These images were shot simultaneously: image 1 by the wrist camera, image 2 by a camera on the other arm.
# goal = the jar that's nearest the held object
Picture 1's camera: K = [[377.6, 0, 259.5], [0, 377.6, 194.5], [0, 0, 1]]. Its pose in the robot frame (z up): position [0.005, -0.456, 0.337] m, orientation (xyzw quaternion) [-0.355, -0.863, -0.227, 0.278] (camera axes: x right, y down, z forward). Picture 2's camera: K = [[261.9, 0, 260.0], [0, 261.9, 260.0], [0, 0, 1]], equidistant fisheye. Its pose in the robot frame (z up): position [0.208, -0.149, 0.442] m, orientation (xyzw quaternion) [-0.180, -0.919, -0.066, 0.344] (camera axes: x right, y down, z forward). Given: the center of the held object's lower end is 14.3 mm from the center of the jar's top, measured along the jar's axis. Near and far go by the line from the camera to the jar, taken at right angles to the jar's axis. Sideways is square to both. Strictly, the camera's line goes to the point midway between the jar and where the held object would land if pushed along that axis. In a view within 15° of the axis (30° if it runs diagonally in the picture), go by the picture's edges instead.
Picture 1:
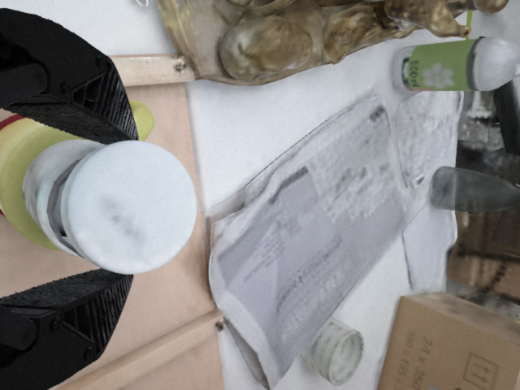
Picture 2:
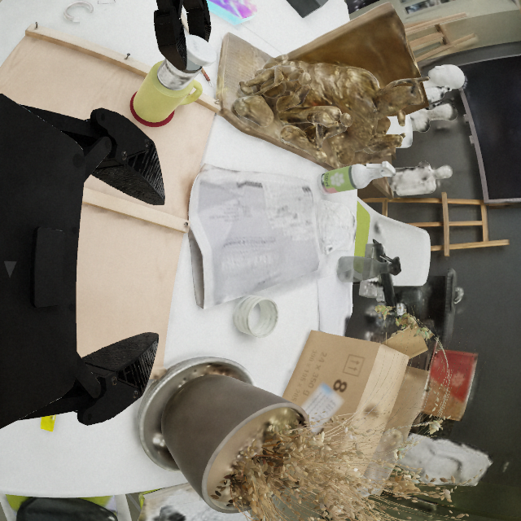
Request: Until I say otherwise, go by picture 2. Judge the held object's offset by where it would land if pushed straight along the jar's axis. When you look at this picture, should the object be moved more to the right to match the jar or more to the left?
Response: left
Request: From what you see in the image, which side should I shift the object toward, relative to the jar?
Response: The left
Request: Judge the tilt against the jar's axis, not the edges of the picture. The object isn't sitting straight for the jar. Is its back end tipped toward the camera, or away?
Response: Away
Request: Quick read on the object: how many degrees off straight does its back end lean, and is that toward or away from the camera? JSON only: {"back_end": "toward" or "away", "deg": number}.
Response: {"back_end": "away", "deg": 12}
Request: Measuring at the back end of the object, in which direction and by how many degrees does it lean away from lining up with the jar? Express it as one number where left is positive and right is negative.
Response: -2°
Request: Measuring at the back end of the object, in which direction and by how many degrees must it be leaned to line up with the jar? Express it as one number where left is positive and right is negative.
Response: +2°
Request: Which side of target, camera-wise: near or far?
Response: Far.
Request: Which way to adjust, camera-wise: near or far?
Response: Near.
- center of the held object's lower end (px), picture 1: [130, 206]
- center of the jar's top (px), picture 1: [111, 208]
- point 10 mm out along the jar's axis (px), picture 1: [118, 213]
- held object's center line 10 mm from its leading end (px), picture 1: [140, 207]
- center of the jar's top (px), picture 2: [188, 57]
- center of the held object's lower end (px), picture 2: [196, 52]
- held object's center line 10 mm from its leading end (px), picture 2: [200, 48]
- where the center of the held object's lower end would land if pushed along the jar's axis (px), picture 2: [191, 57]
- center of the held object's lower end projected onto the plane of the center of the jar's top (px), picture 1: [119, 200]
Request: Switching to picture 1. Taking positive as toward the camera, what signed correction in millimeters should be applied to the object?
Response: +1 mm
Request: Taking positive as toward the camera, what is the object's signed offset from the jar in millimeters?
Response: -1 mm
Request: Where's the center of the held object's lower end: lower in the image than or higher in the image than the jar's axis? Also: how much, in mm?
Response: higher, 5 mm
